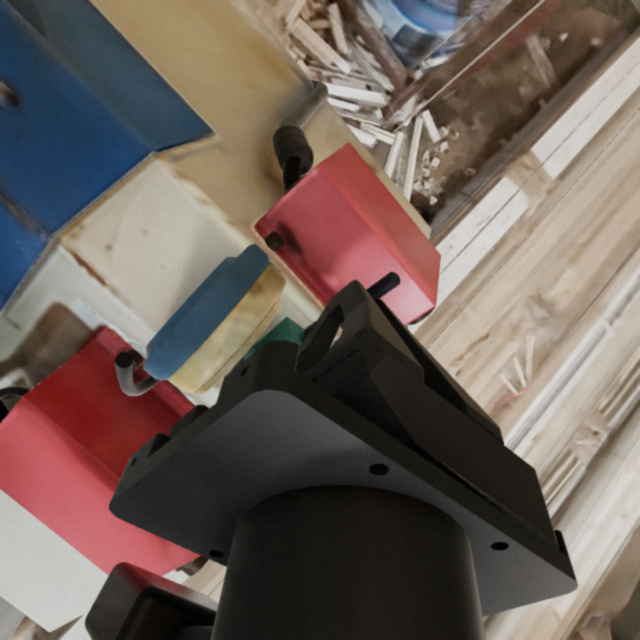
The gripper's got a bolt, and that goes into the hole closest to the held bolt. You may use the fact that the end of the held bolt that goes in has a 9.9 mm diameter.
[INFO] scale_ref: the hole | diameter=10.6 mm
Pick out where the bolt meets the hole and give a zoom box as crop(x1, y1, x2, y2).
crop(260, 290, 360, 390)
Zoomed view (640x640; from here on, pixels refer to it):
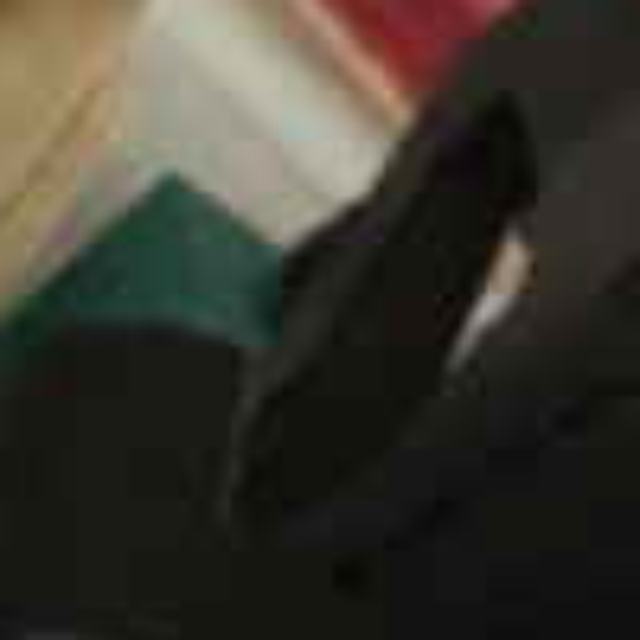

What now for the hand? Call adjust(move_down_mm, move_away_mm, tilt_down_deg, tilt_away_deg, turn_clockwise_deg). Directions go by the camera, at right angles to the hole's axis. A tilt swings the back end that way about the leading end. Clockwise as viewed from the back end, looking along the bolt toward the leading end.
adjust(-0.1, 1.7, -4, 17, 0)
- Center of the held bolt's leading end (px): (335, 304)
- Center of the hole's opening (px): (302, 331)
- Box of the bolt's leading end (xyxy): [278, 239, 390, 370]
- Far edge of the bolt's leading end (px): (369, 277)
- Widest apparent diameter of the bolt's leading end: 149 px
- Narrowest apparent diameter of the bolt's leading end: 89 px
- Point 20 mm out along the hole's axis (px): (515, 146)
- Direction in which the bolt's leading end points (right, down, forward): [-0.66, 0.49, 0.57]
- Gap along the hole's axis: 3.7 mm
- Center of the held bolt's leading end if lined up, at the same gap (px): (341, 297)
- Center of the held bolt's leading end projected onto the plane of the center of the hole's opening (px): (296, 338)
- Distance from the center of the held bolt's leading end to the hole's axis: 1.7 mm
